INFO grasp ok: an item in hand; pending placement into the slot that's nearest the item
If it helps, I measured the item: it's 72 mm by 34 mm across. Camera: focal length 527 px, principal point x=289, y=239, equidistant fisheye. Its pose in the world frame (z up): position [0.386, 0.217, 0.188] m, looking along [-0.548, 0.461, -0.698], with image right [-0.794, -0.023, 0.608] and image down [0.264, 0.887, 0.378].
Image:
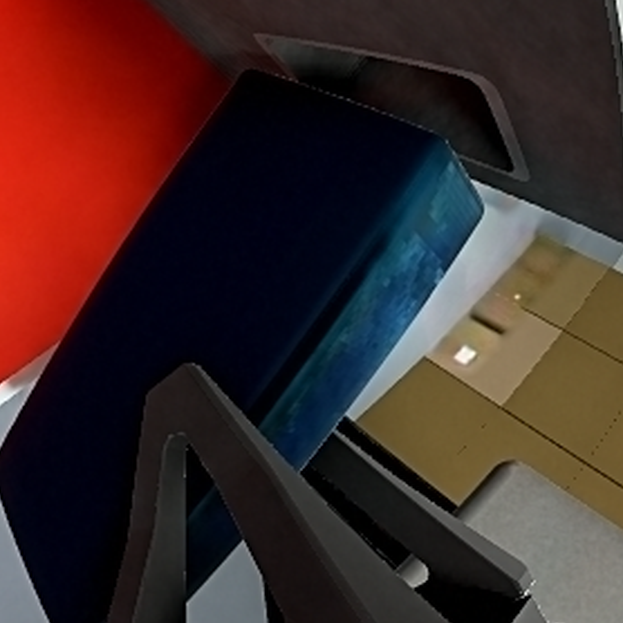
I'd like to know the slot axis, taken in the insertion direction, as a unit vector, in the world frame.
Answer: [-0.70, -0.71, 0.00]
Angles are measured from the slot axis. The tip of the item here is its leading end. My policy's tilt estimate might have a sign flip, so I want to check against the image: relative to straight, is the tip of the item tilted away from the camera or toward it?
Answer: The tip is tilted toward the camera.
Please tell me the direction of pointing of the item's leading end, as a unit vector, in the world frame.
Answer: [-0.67, -0.74, 0.04]
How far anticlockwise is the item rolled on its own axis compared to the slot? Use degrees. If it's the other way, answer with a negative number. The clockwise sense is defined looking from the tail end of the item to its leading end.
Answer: -1
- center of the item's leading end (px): x=360, y=125
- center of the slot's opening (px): x=380, y=97
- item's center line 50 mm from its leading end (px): x=247, y=286
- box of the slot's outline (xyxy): [260, 37, 517, 175]
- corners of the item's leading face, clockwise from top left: x=247, y=62, x=447, y=132, x=490, y=206, x=308, y=122
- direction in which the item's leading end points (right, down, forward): [0.57, -0.82, -0.01]
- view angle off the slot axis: 68°
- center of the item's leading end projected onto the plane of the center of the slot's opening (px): x=380, y=97
